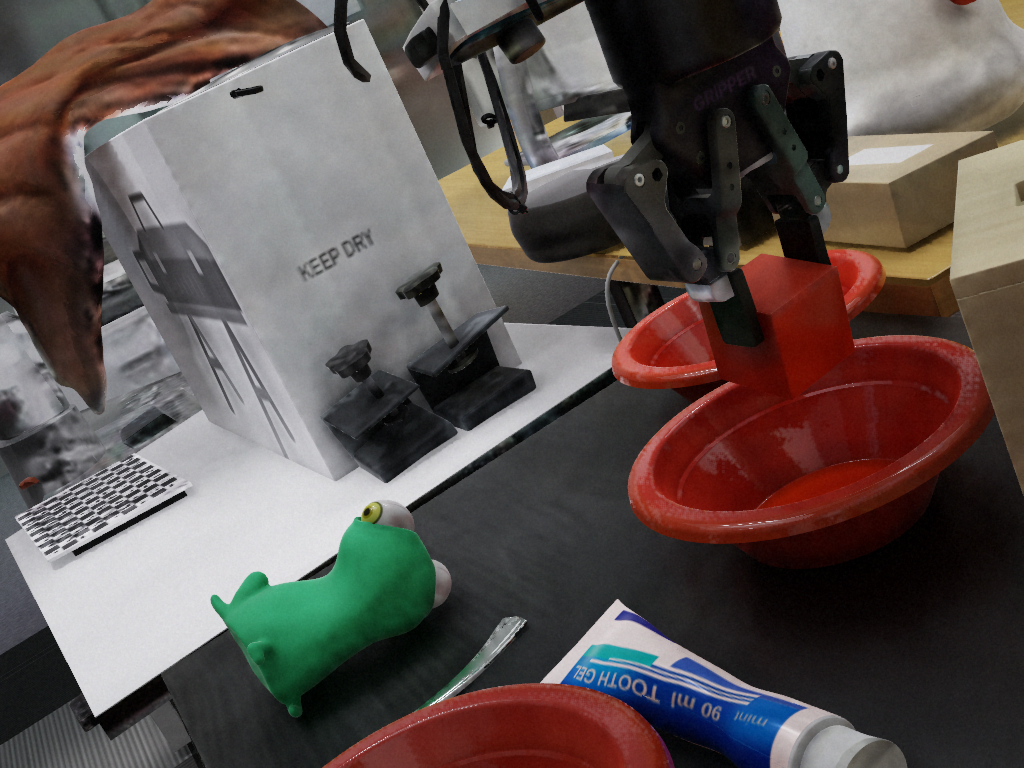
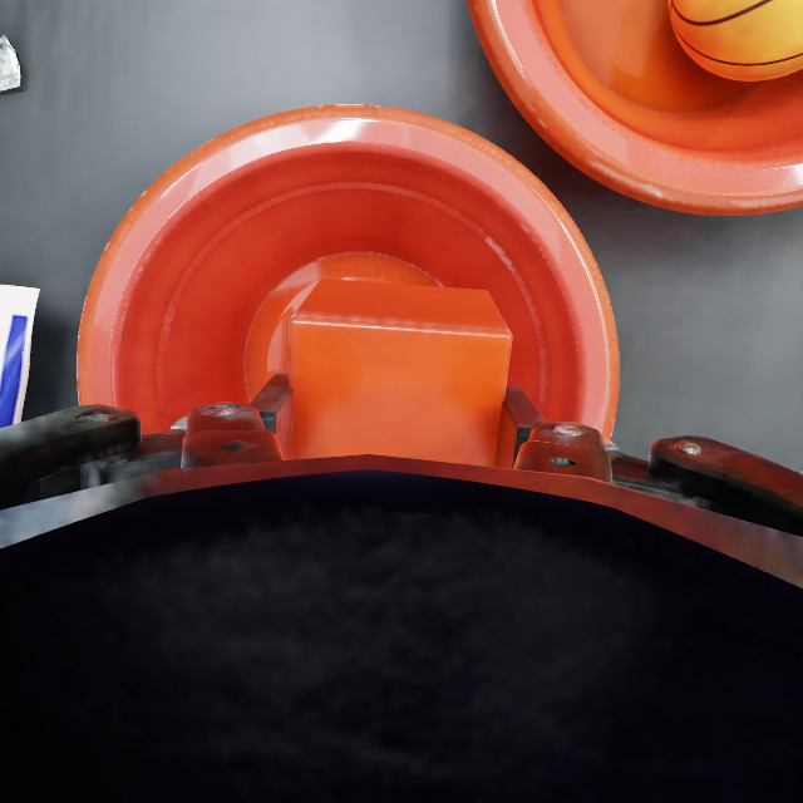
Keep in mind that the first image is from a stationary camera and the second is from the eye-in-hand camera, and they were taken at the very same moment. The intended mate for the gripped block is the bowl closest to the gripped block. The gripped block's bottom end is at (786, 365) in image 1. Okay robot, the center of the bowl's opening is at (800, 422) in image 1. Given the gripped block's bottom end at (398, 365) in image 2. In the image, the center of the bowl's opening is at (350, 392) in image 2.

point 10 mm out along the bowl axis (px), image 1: (793, 404)
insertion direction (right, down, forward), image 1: [0.41, 0.86, 0.30]
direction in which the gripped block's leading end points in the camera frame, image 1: [0.32, 0.83, 0.46]
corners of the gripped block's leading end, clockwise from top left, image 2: (319, 277), (489, 289), (470, 445), (316, 434)
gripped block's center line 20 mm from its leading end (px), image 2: (396, 389)
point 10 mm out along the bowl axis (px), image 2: (347, 397)
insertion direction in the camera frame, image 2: [-0.01, -0.18, 0.98]
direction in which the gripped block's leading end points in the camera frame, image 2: [0.02, -0.36, 0.93]
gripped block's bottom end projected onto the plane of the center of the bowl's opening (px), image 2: (398, 357)
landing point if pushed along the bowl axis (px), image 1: (801, 404)
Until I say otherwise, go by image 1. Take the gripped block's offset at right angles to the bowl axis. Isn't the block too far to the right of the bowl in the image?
Yes
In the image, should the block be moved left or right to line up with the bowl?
Left
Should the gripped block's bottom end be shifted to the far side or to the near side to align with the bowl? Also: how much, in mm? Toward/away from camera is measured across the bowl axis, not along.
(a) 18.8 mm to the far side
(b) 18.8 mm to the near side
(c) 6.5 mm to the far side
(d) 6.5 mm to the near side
b
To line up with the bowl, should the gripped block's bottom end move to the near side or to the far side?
near side
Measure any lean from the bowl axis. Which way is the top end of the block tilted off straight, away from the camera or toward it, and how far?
Toward the camera, 9 degrees
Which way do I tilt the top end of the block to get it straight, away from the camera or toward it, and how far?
Away from the camera, 9 degrees
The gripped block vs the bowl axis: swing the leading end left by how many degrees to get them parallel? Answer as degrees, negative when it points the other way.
-6
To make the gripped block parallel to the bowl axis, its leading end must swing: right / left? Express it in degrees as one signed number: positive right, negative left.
6
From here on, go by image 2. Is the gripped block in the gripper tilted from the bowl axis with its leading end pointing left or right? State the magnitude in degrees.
1° right
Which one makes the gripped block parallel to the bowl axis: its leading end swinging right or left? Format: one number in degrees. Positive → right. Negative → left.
-1
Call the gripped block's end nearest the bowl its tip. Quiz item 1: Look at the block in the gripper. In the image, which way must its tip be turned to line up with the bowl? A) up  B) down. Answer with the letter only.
B
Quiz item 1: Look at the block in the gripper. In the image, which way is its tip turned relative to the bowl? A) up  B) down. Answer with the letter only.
A
